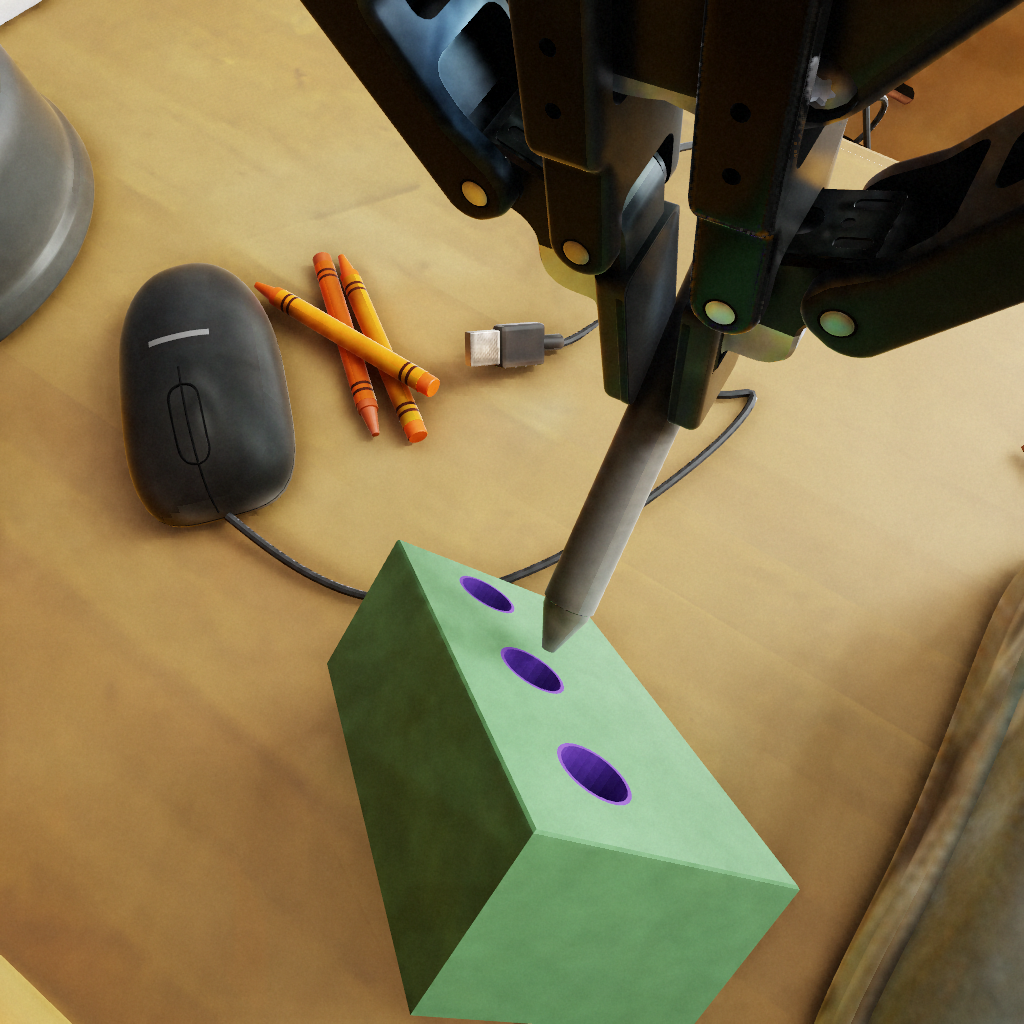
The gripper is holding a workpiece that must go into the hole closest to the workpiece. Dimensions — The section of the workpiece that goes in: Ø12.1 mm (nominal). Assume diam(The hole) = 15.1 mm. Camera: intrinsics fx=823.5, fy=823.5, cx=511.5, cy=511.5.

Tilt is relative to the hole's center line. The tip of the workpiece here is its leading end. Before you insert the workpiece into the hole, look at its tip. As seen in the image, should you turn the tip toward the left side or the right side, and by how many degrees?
The left side, 8 degrees
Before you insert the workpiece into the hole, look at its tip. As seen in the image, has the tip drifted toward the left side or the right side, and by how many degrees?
The right side, 8 degrees
